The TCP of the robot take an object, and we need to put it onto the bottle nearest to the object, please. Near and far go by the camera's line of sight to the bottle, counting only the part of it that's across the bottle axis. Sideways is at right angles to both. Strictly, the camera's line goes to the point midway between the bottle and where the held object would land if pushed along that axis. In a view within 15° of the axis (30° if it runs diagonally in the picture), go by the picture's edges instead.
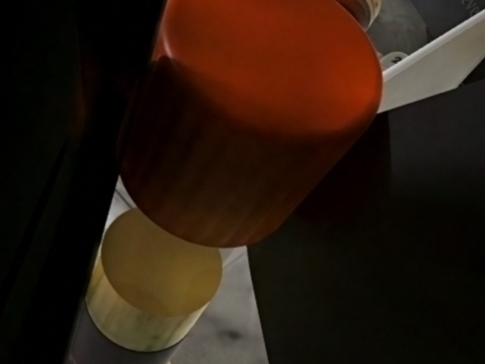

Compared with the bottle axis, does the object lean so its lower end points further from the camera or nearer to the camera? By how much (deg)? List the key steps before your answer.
If it were straight, the object would be seen about 43° from end-on
It's seen about 38° from end-on
Its tail end leans 43 - 38 = 5° nearer to the camera, so its lower end points further from the camera
So: 5° further
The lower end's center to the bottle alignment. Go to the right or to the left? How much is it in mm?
0.5 mm right
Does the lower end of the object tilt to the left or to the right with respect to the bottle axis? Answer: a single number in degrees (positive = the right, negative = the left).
-2
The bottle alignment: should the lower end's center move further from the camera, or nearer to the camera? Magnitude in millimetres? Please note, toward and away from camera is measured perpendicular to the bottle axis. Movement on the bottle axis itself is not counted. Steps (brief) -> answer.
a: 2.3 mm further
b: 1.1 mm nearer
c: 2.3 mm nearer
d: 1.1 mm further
Lower end at (207, 162), bottle at (162, 257)
Gap along the axis ≈ 27.7 mm
Pushed straight on, it lands at (154, 266)
Its miss has a component of 12.4 px nearer to the camera
Scale that way ≈ 5.3 px/mm
Offset = 12.4 / 5.3 = 2.3 mm
So: a
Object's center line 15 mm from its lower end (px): (252, 87)
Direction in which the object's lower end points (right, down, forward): [-0.23, 0.54, 0.81]
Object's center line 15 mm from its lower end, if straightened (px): (250, 77)
